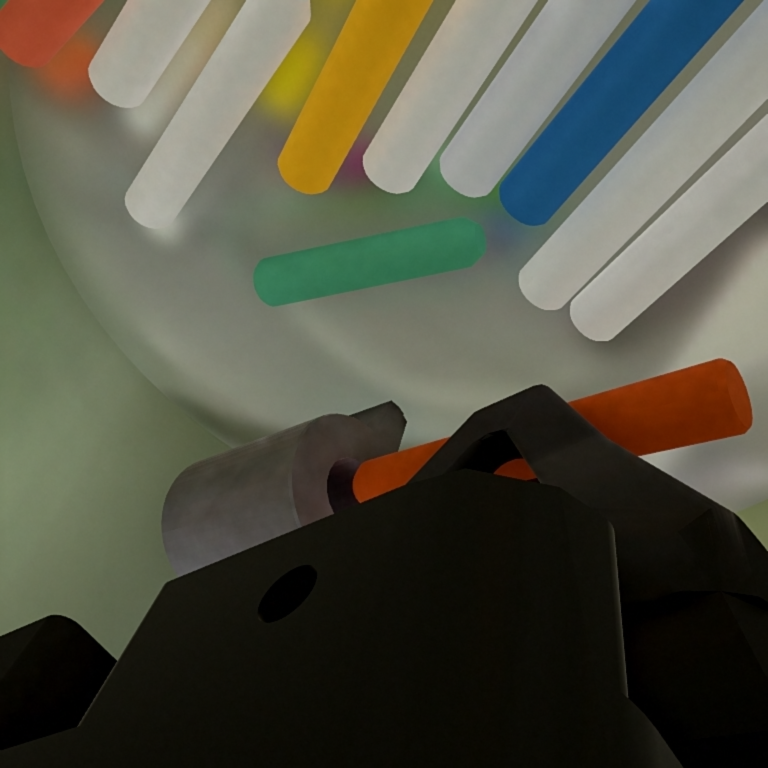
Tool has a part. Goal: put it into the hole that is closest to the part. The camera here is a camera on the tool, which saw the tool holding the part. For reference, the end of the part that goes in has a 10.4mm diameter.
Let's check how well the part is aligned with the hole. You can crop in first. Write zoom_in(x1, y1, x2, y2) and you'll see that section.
zoom_in(300, 430, 460, 590)
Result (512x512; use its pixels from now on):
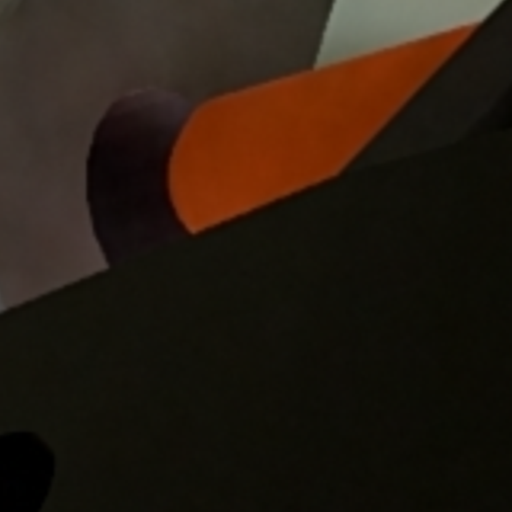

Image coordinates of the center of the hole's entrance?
[168, 201]

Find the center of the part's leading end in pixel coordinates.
[206, 186]

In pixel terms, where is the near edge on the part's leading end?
[159, 198]

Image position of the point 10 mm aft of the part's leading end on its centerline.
[328, 155]

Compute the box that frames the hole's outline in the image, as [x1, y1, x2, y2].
[86, 88, 246, 317]

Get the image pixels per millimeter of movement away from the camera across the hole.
10.8

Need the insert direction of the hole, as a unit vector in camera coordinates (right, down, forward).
[-0.75, 0.28, 0.60]

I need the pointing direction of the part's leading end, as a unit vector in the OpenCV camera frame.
[-0.74, 0.27, 0.61]

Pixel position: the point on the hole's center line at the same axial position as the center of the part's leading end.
[184, 197]

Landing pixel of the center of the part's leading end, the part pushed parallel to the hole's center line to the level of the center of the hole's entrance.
[190, 190]

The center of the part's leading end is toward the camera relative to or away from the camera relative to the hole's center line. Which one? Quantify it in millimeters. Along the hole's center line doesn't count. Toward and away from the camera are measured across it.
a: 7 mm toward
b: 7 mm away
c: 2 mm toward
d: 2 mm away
d

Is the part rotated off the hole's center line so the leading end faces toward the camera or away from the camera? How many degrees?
away, 1 degree
